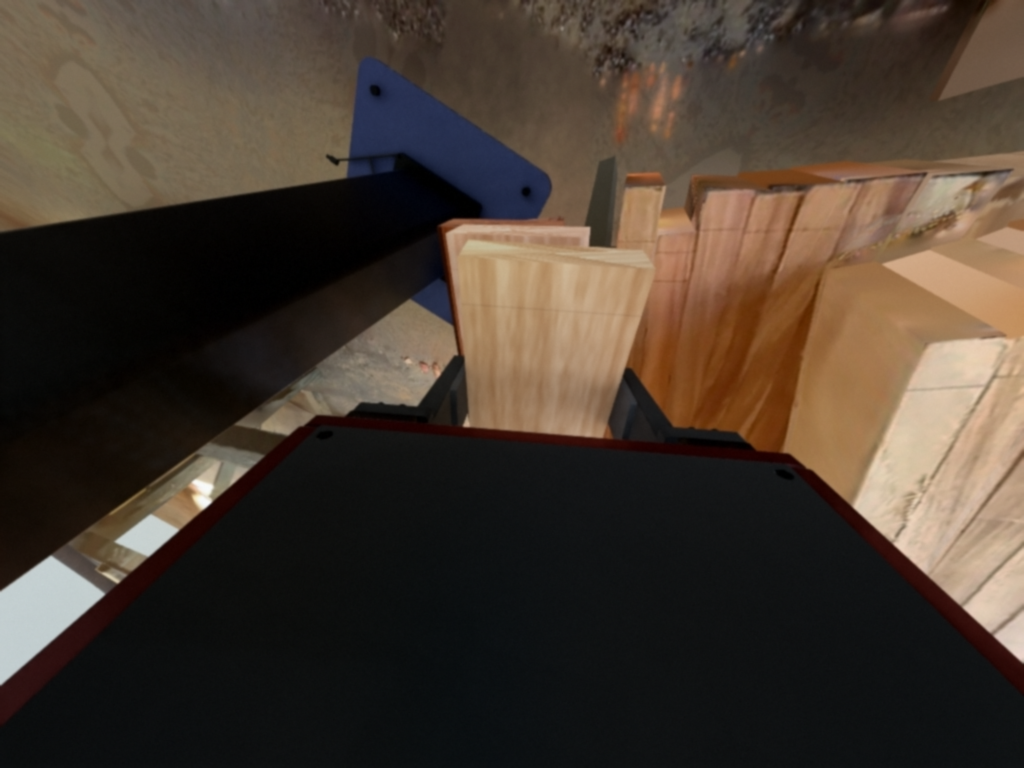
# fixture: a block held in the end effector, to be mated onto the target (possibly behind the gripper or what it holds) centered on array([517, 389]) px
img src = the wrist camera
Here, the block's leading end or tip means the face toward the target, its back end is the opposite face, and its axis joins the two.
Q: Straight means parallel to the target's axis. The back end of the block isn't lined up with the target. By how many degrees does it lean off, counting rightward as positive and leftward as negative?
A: +13°
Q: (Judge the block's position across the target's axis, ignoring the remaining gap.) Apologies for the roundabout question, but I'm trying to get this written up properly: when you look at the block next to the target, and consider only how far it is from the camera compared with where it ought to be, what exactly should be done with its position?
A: Move it farther from the camera
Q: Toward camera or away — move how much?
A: 9.2 mm away from the camera.
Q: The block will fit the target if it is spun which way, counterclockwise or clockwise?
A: counterclockwise
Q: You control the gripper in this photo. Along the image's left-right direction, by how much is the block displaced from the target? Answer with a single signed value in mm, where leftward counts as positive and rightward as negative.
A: -16.8 mm
